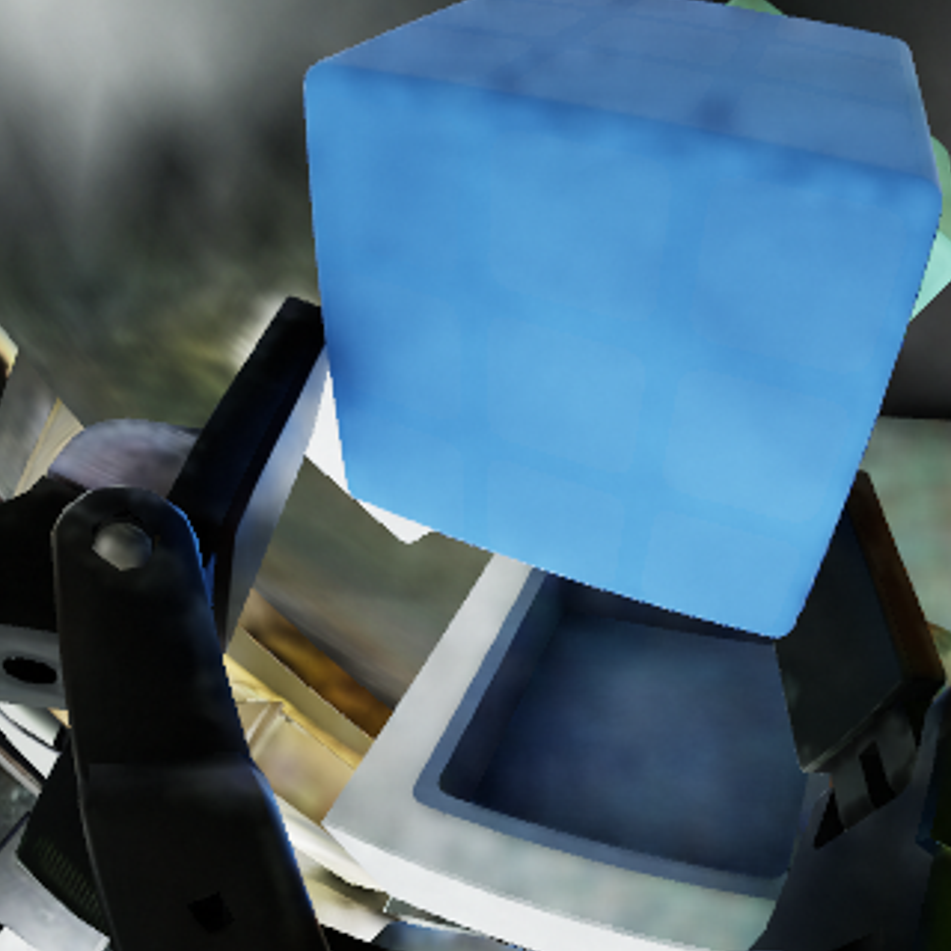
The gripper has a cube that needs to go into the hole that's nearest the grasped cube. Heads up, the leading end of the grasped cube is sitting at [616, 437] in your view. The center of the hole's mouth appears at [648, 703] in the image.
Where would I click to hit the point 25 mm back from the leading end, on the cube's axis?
[633, 291]
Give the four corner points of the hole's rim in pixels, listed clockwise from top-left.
[553, 563], [844, 607], [783, 881], [425, 787]
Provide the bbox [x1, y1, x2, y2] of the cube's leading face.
[335, 296, 835, 647]
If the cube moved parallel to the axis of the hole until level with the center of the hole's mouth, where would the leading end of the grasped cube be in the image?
[653, 672]
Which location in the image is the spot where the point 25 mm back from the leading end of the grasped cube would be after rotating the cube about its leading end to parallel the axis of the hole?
[592, 286]
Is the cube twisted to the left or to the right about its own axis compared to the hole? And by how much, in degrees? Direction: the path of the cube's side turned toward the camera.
Right, 1 degree
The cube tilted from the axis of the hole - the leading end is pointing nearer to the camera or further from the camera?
Further
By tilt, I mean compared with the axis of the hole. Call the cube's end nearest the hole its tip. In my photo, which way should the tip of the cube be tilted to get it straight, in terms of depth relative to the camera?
Toward the camera
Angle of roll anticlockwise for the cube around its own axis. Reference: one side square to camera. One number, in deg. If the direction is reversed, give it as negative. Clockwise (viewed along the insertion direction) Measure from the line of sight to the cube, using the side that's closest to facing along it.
-14
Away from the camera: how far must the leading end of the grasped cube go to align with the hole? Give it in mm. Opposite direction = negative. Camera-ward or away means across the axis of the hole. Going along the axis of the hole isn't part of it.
-7
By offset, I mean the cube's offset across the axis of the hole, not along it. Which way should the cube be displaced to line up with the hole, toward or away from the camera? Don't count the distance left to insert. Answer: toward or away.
toward
